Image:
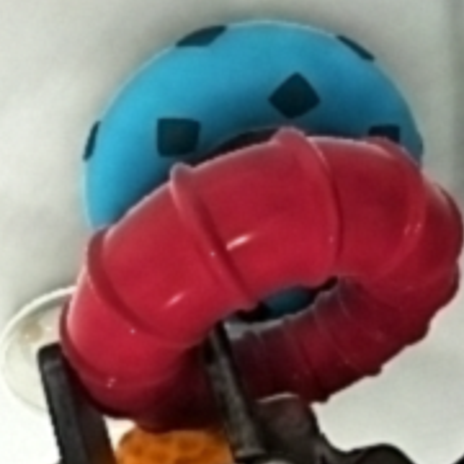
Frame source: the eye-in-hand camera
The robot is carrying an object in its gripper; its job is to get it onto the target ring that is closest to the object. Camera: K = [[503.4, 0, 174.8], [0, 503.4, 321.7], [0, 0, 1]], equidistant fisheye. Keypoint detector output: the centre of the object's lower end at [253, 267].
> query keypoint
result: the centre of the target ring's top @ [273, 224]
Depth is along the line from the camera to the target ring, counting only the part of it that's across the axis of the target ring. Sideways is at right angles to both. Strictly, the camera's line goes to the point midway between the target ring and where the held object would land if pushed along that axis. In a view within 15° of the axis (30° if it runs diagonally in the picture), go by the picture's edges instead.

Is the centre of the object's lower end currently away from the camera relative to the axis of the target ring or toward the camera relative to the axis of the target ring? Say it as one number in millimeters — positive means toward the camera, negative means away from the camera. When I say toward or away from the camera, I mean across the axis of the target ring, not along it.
-1
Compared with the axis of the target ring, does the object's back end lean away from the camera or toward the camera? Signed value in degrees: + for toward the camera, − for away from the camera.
-11
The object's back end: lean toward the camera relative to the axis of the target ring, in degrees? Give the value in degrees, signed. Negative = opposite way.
-11
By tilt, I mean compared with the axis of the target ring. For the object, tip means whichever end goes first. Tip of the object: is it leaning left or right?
Left.
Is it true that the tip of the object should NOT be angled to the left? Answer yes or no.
yes
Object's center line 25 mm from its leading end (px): [289, 354]
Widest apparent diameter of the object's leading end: 335 px
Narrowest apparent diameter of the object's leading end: 198 px
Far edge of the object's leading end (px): [278, 336]
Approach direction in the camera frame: [-0.10, -0.75, 0.65]
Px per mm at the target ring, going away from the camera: 2.9
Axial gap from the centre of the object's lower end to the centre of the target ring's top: 11 mm
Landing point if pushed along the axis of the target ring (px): [244, 238]
